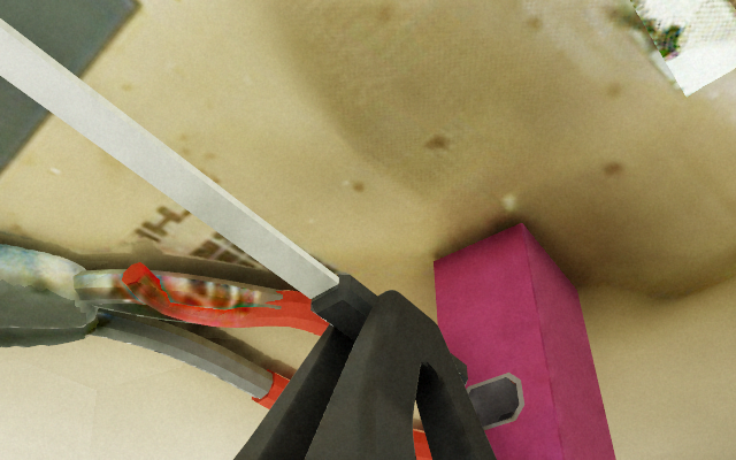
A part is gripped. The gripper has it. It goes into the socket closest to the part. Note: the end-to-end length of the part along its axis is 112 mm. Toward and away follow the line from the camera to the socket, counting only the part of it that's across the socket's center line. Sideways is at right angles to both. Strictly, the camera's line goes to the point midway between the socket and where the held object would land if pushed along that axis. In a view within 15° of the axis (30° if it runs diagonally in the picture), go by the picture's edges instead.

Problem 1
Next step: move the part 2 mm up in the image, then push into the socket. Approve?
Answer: Not yet. Tilt the part's tail end 3° up in the image and 4° towards the camera, pivoting on its leading end. Then make that move, and guide it straight in.
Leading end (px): (452, 383)
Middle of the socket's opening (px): (490, 402)
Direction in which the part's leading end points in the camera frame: [0.65, 0.54, 0.54]
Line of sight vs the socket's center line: 39°
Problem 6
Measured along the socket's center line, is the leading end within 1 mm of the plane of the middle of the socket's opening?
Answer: No
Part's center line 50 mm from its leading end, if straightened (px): (293, 247)
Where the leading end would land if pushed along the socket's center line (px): (485, 411)
